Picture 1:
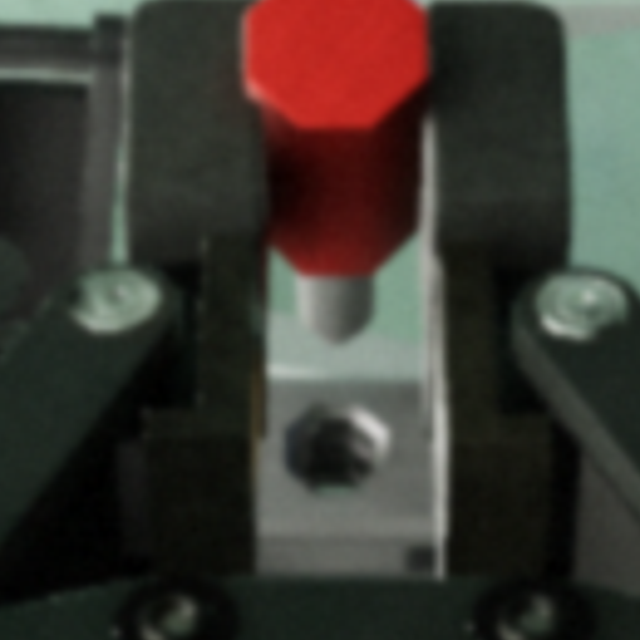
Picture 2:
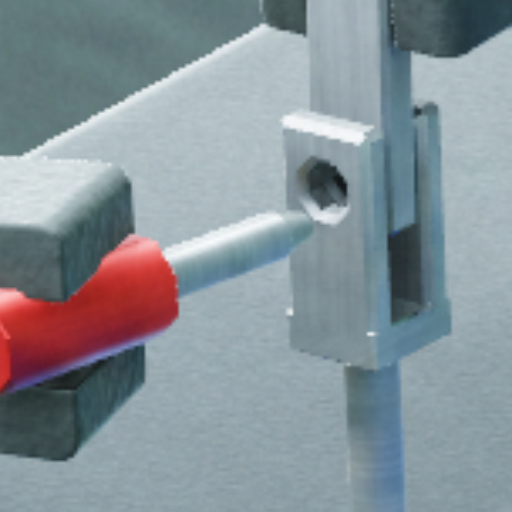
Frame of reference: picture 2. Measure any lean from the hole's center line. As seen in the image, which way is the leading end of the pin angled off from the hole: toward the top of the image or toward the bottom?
bottom

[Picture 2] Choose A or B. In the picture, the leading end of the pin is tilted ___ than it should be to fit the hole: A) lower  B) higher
A

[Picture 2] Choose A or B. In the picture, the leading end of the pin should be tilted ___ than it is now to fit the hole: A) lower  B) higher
B

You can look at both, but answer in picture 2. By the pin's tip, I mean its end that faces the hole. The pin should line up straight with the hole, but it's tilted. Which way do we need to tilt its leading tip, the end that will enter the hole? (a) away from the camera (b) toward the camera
a

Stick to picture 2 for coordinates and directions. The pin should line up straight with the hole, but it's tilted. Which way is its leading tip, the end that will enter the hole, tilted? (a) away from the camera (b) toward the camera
b

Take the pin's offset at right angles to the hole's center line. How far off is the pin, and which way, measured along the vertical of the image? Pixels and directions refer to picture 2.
2 mm toward the bottom

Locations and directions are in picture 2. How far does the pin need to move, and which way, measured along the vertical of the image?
2 mm toward the top

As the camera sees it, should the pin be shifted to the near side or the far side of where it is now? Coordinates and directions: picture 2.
the far side

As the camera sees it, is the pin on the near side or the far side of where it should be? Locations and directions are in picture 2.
the near side

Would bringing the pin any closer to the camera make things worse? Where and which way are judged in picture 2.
Yes
